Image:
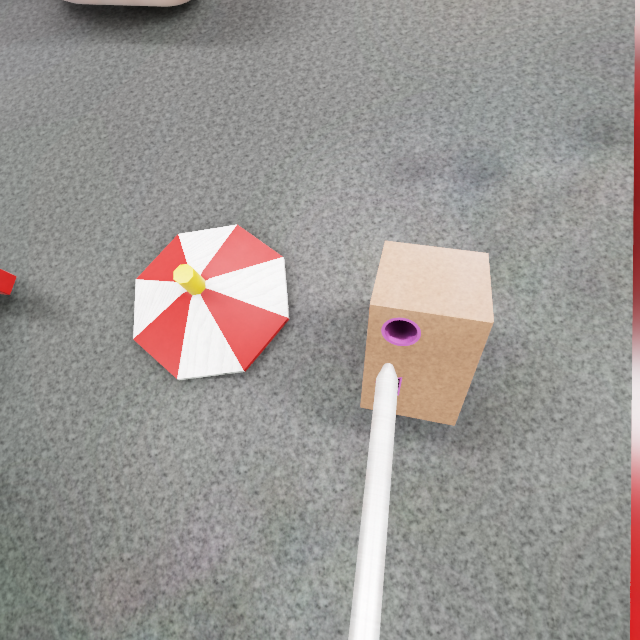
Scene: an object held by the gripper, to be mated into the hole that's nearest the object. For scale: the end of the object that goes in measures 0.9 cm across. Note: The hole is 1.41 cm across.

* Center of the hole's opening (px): (400, 332)
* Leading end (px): (388, 365)
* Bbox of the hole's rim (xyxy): [384, 320, 417, 343]
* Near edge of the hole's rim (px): (402, 320)
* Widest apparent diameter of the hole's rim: 33 px
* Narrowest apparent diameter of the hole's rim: 23 px
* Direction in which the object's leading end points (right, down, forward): [0.17, -0.80, 0.57]
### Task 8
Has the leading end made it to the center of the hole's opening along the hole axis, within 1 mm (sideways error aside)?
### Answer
No
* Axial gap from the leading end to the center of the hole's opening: 1.30 cm
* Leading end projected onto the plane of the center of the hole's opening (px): (392, 343)
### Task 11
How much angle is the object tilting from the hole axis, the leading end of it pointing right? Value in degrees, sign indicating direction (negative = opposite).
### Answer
-3
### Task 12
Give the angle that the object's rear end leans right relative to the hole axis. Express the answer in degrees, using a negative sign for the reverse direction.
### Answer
3
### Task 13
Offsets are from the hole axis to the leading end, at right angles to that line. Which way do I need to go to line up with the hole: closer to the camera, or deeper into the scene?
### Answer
Closer to the camera.
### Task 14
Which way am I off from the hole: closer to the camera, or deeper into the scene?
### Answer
Deeper into the scene.
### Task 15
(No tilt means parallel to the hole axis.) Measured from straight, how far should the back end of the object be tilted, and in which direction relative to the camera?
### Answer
11°, toward the camera
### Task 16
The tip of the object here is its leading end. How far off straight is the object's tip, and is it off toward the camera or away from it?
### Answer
11°, toward the camera
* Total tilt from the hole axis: 12°
